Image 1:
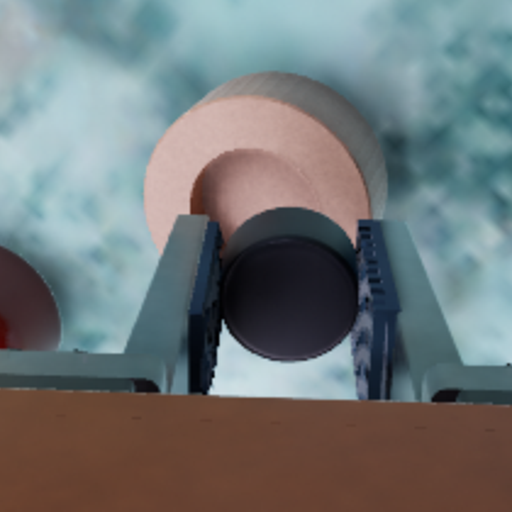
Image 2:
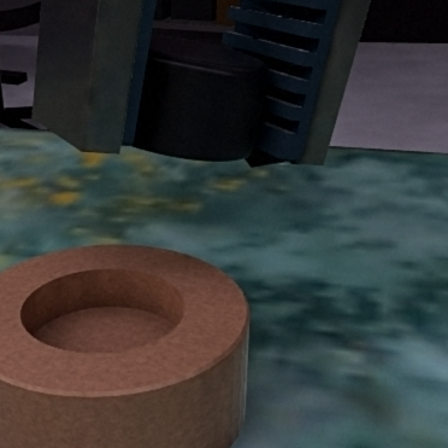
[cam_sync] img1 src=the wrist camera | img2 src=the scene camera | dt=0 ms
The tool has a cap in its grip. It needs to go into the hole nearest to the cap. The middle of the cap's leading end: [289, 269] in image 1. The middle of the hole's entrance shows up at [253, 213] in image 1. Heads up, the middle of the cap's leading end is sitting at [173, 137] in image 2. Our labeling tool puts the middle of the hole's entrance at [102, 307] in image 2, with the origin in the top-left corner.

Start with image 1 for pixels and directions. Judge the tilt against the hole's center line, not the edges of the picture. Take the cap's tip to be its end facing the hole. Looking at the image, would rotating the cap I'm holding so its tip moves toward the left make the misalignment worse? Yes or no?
Yes

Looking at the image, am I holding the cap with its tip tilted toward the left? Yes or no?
Yes
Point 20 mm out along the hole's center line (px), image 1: [226, 249]
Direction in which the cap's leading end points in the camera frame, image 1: [0.04, -0.47, 0.88]
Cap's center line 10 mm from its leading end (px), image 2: [186, 75]
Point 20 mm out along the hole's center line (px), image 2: [95, 201]
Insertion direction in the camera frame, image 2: [0.06, 0.84, 0.53]
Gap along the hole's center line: 27.7 mm
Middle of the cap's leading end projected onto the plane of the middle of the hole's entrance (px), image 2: [174, 285]
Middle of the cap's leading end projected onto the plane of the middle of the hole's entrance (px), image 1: [320, 217]
